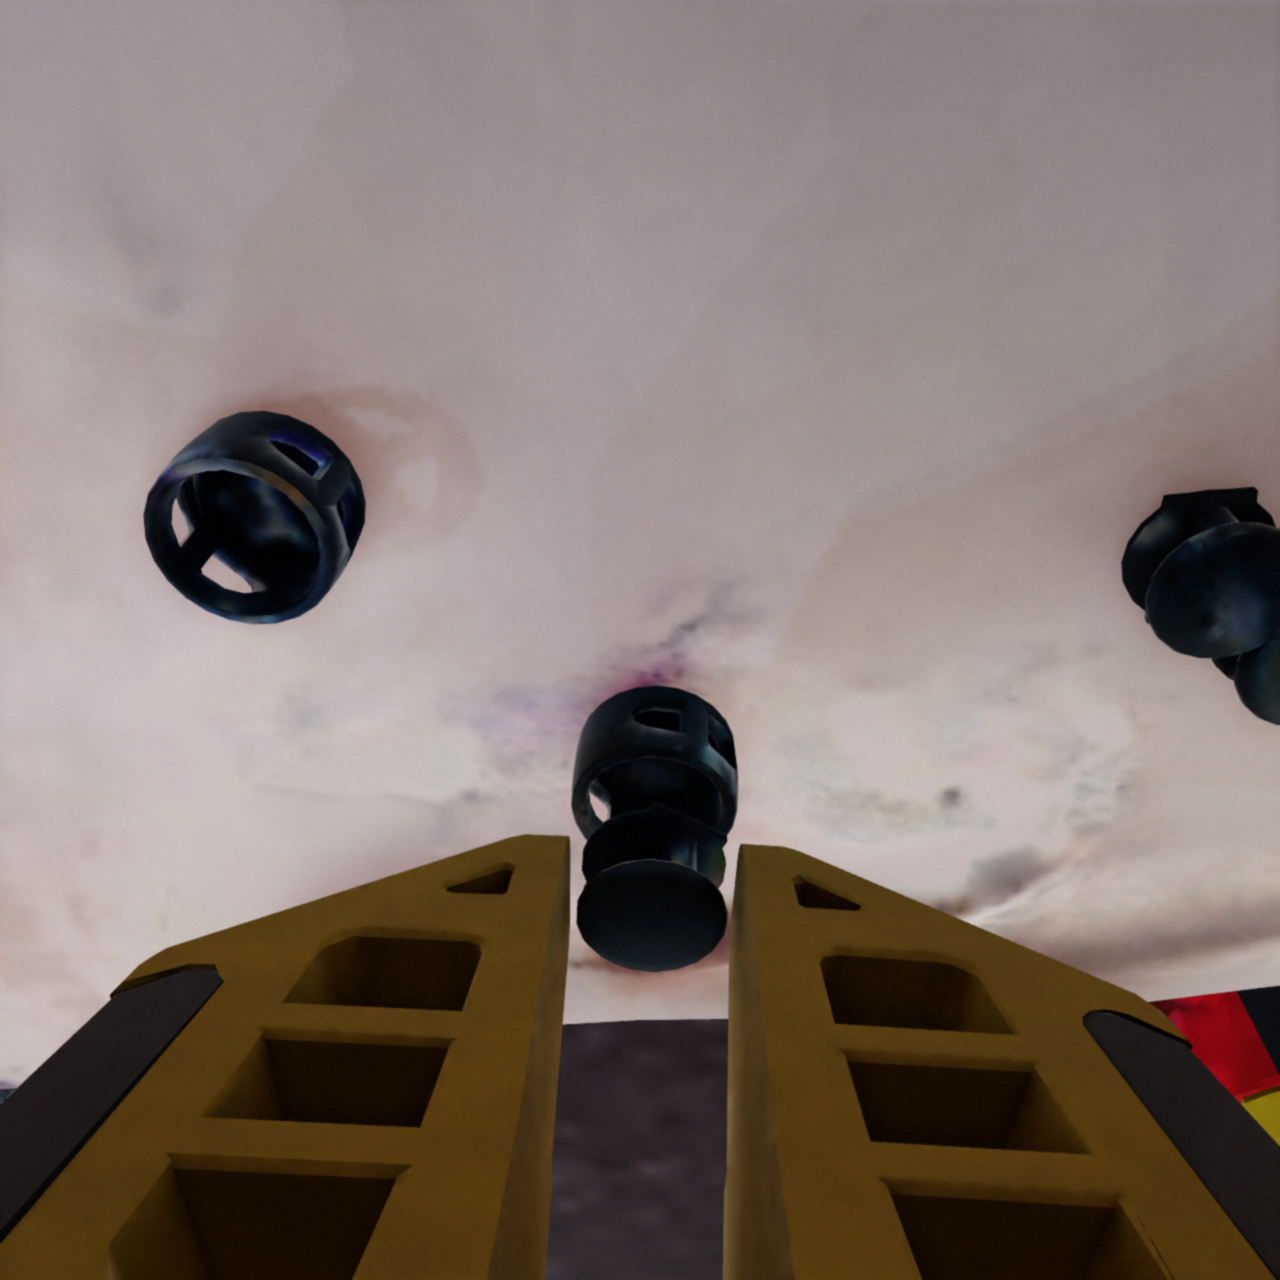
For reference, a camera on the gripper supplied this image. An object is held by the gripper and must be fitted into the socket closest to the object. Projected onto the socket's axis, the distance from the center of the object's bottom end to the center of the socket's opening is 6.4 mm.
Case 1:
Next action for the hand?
It's lined up and straight, so slide it straight in.
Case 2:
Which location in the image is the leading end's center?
(653, 859)
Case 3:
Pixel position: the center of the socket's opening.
(653, 812)
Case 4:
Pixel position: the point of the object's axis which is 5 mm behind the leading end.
(652, 901)
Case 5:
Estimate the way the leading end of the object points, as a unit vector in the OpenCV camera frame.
[0.04, -0.57, 0.82]
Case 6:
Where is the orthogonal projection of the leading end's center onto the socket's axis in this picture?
(651, 859)
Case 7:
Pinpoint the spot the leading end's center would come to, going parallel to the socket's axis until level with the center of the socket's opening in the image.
(656, 812)
